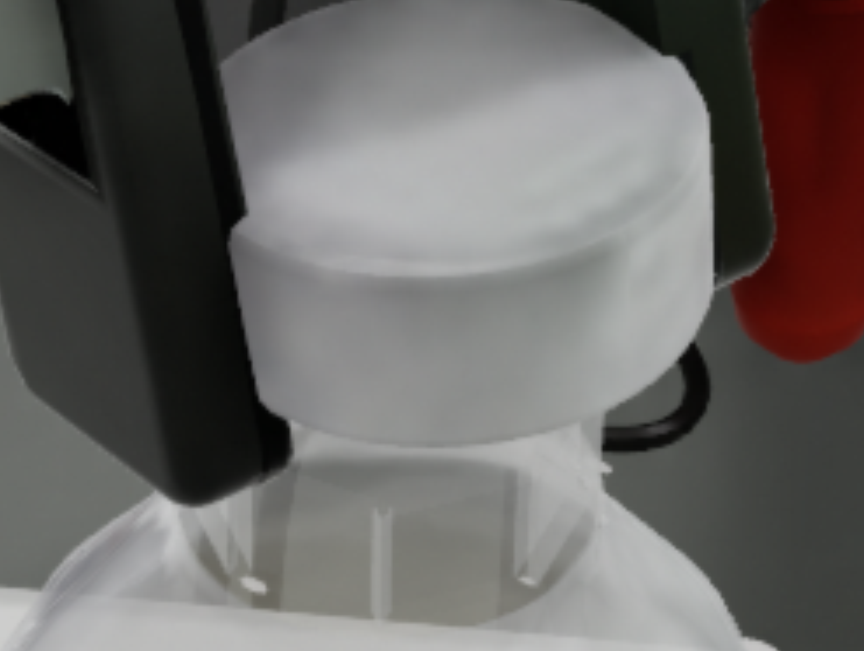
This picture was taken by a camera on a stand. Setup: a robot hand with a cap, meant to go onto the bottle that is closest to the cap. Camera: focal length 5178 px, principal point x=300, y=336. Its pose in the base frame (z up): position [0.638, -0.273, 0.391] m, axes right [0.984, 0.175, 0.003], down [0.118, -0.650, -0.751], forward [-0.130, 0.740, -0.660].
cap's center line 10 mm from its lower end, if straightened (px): x=455, y=161
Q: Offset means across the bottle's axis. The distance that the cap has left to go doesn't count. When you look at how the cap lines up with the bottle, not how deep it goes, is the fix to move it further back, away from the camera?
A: No
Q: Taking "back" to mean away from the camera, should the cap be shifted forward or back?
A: forward
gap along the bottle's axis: 0.34 cm
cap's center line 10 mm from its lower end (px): x=442, y=151
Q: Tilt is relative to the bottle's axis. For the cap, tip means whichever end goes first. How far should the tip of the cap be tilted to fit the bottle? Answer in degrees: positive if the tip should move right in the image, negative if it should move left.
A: -4°
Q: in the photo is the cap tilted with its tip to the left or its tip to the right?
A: right
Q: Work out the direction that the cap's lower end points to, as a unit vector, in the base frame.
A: [0.09, -0.08, -0.99]
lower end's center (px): x=451, y=298
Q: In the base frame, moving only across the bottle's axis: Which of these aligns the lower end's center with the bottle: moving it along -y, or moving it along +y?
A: -y
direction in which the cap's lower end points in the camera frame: [0.07, 0.81, 0.58]
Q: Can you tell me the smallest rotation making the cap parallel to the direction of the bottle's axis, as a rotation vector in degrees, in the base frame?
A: [5, 5, 0]
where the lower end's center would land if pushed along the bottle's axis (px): x=450, y=343
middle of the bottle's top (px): x=385, y=371
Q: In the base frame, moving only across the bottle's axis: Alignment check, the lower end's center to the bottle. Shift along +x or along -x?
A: -x
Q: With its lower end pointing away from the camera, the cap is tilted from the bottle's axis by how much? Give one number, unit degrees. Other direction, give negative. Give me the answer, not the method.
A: -6
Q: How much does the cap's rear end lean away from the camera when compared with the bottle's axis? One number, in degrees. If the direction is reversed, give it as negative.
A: 6
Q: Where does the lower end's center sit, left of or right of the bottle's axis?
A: right
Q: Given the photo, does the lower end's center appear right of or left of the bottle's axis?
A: right
